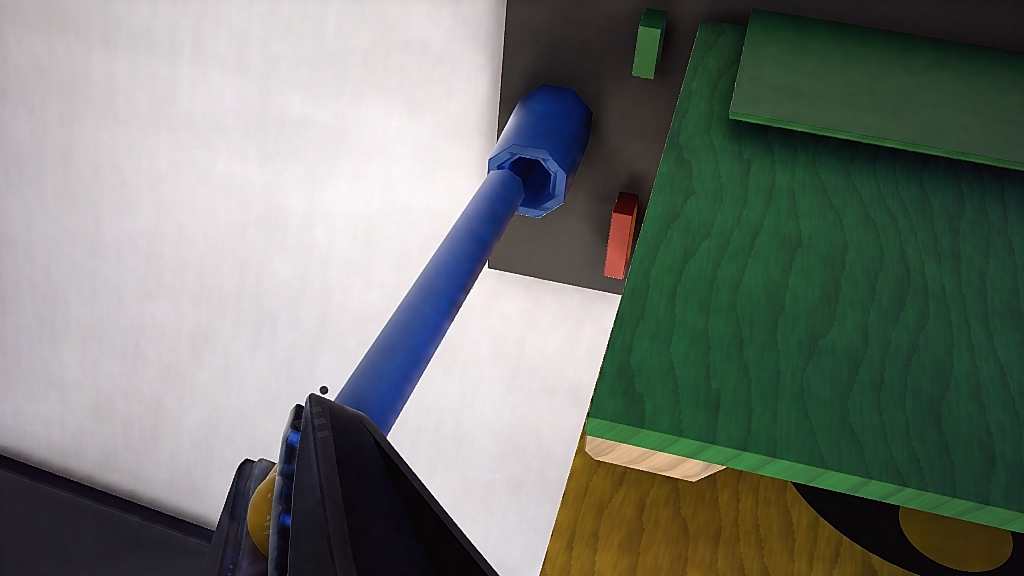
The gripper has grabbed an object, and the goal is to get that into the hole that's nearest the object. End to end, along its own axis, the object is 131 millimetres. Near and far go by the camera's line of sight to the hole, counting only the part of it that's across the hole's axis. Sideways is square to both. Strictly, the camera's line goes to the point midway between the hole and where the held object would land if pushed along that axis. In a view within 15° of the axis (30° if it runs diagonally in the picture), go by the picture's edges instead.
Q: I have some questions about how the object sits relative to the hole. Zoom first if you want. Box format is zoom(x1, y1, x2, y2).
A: zoom(440, 60, 630, 250)
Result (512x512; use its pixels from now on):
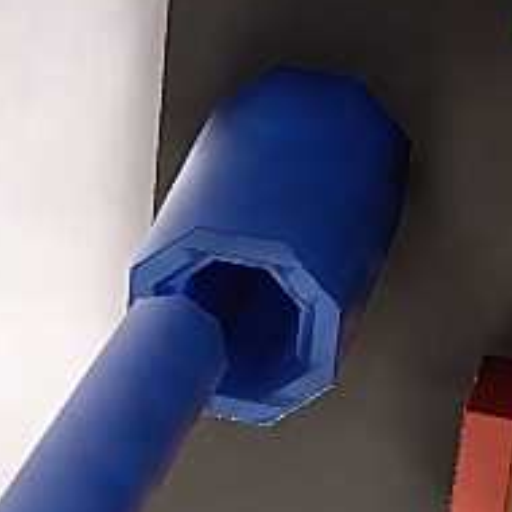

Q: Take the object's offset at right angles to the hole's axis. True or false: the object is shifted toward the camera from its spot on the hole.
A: True
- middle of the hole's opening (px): [232, 328]
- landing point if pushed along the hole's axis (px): [200, 289]
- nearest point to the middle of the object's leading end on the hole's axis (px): [209, 376]
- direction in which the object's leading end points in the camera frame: [0.20, -0.41, 0.89]

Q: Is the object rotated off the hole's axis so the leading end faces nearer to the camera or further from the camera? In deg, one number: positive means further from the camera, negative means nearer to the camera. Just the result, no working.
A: 11

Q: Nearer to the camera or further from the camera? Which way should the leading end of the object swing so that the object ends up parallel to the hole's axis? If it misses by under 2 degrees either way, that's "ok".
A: nearer
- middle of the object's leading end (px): [177, 337]
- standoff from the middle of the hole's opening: 7.8 mm
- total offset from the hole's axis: 4.2 mm
